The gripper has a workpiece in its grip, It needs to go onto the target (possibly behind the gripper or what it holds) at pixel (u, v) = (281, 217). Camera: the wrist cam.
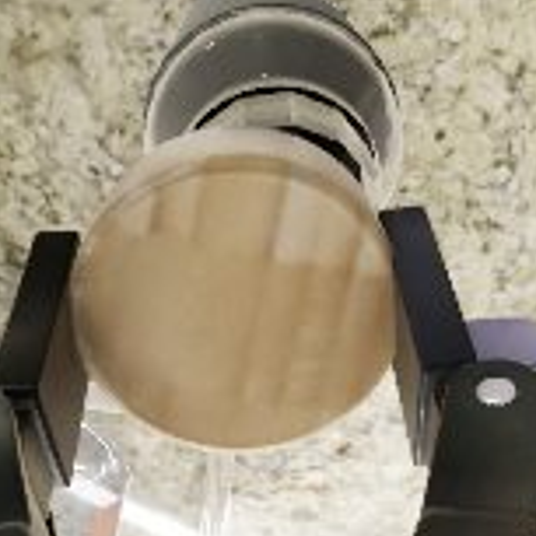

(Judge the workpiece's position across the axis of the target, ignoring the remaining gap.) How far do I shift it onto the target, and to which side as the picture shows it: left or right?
8.2 mm to the right
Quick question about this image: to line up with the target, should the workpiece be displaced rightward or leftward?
It should be displaced rightward.
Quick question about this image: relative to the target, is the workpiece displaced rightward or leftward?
It's displaced leftward.
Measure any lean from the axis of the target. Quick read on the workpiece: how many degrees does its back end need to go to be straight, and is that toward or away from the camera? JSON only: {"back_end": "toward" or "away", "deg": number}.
{"back_end": "away", "deg": 3}
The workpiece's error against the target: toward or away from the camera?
Toward
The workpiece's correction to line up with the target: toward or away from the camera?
Away
